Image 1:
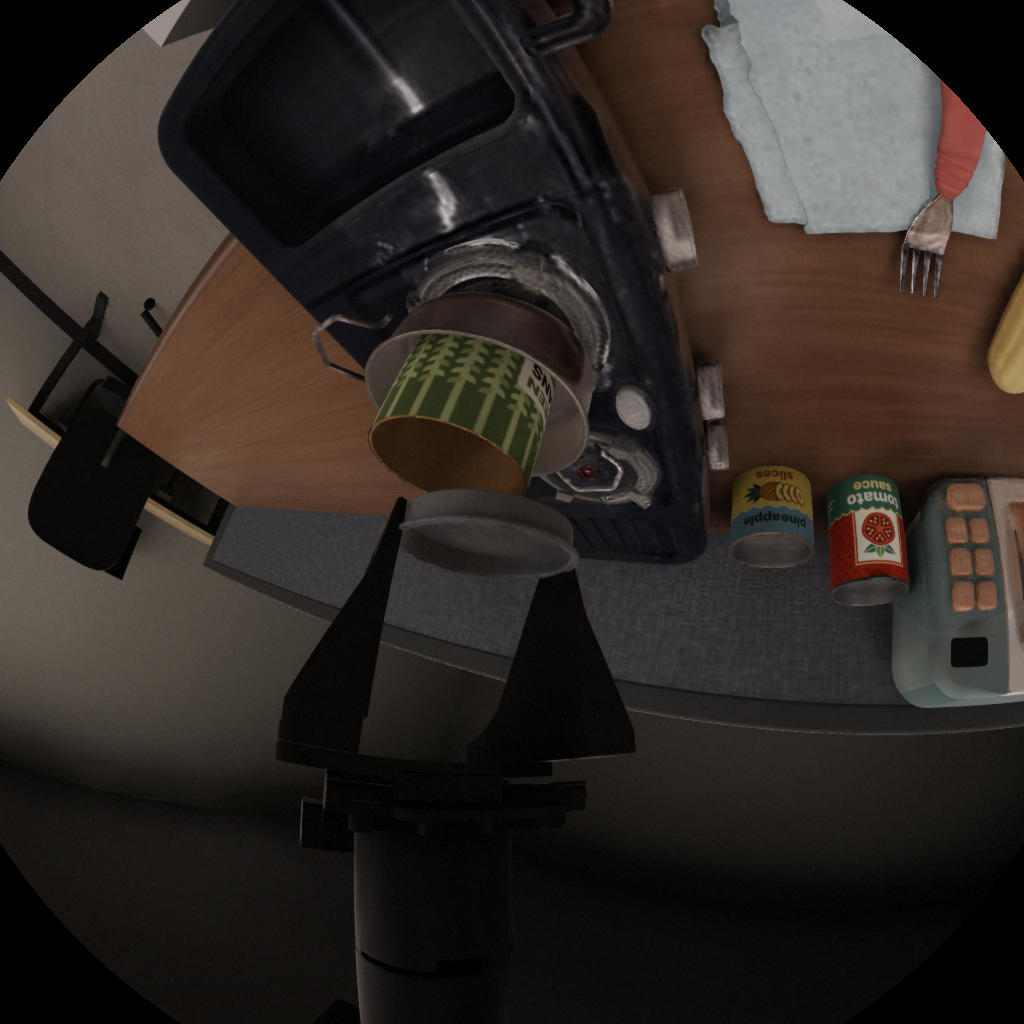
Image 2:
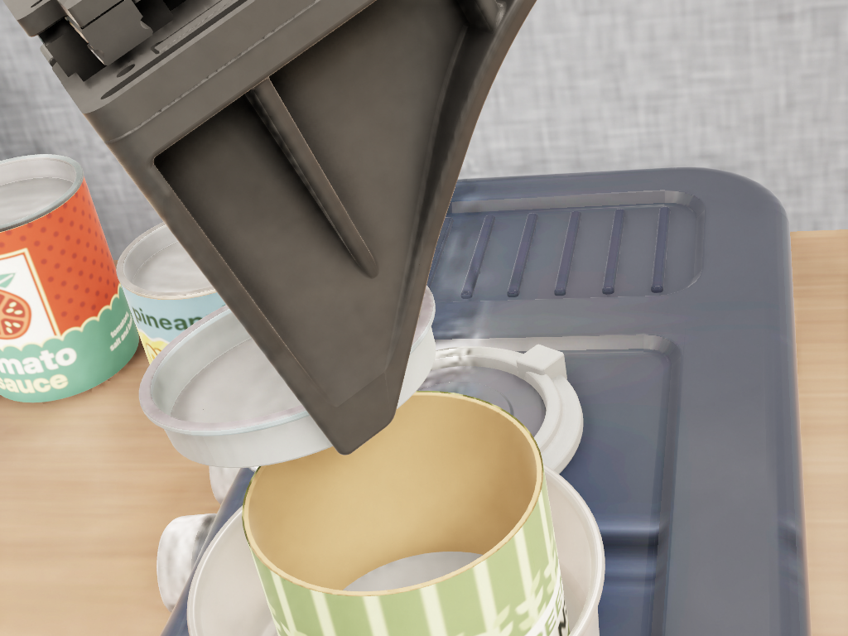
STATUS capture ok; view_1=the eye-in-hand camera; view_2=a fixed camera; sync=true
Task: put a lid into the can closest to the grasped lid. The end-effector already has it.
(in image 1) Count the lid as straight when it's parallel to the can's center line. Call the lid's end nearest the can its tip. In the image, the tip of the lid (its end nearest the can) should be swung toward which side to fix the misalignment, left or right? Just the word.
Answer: right
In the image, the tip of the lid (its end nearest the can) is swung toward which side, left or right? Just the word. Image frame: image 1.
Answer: left
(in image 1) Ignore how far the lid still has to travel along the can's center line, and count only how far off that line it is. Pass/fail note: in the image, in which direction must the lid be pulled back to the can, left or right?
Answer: Left
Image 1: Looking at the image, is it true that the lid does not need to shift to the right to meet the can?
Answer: Yes
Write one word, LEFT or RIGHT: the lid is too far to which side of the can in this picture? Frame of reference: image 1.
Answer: RIGHT
